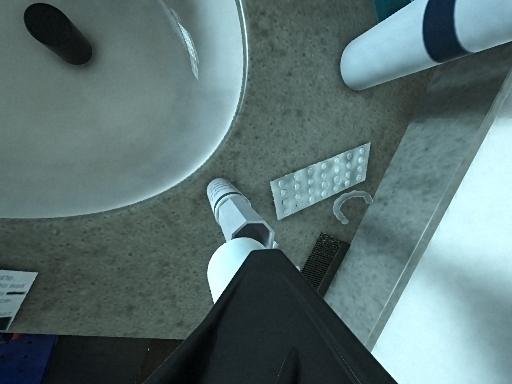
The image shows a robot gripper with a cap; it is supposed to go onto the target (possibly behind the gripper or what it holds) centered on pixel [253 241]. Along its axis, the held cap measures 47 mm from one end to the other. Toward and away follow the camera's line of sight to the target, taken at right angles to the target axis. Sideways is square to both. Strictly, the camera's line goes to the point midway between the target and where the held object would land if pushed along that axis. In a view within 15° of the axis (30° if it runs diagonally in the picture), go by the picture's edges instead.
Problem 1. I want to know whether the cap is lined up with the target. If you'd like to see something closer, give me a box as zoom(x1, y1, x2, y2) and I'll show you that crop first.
zoom(170, 200, 300, 330)
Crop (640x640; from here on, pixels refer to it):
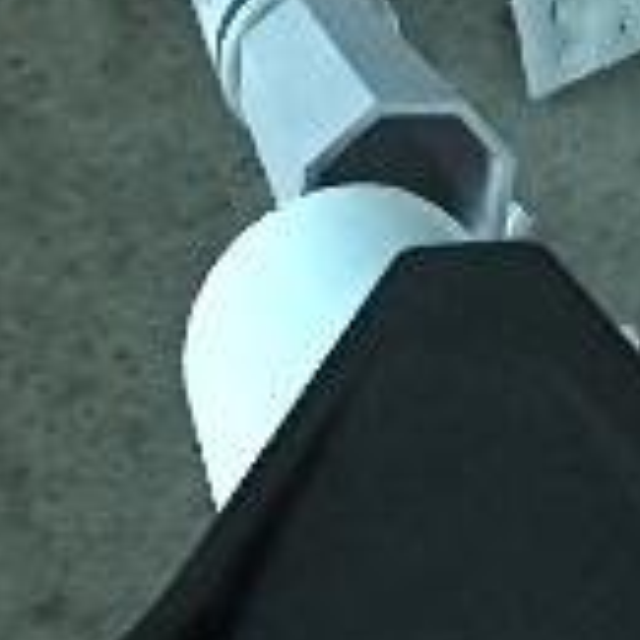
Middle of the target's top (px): [409, 205]
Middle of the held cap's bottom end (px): [334, 317]
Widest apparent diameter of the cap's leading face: 309 px
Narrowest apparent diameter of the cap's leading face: 244 px
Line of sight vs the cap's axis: 37.0°
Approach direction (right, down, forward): [-0.32, -0.23, 0.92]
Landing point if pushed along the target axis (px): [324, 292]
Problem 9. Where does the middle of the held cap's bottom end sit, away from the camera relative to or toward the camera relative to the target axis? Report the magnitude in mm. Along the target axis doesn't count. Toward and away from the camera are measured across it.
Away, 4.1 mm
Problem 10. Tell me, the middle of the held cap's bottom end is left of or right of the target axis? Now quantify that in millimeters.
Left, 11.7 mm
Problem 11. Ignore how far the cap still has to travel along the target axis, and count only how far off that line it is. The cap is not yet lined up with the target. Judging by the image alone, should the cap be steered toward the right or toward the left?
Toward the right
